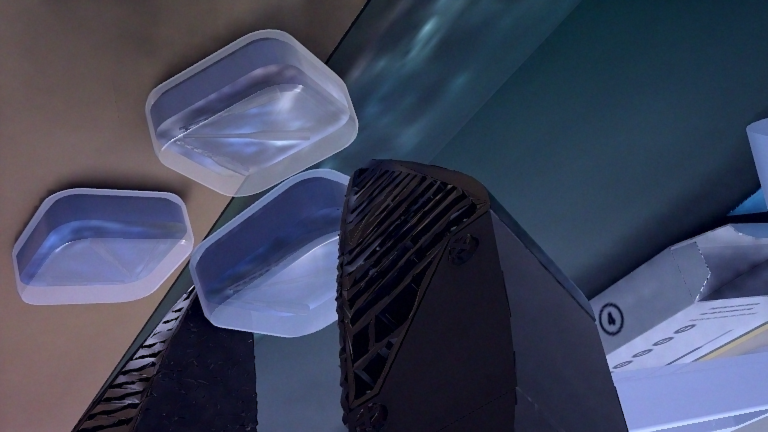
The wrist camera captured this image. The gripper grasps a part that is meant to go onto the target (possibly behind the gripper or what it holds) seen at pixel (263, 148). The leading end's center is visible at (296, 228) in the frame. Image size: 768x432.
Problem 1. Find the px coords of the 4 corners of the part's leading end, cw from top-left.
(170, 259), (311, 155), (409, 199), (283, 285)
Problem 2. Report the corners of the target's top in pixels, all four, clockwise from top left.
(144, 160), (291, 77), (370, 138), (241, 206)
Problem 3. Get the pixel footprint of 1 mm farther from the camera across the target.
2.4
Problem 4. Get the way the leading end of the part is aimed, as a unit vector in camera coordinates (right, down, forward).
[-0.37, -0.82, 0.43]
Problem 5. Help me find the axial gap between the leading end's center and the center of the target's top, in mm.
20.9 mm
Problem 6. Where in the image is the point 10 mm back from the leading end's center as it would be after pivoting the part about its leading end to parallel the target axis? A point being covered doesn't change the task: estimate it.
(309, 273)
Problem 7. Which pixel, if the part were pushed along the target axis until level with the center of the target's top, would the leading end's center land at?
(268, 139)
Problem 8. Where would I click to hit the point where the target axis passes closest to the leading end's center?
(290, 236)
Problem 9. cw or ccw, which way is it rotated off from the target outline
ccw
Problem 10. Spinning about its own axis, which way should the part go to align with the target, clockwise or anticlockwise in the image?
It should go clockwise.
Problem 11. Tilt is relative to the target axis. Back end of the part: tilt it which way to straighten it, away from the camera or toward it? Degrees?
Away from the camera, 3°
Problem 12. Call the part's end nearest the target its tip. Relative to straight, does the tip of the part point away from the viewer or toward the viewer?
away
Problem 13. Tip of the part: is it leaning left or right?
Left.
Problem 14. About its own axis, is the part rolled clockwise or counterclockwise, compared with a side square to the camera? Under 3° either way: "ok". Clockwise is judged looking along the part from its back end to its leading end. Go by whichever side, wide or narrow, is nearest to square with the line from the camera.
Counterclockwise
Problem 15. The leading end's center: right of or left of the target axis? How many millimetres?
Right, 1.6 mm
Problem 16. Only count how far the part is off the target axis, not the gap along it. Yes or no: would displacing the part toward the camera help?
No
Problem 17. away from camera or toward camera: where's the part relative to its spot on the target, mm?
toward camera, 3.1 mm
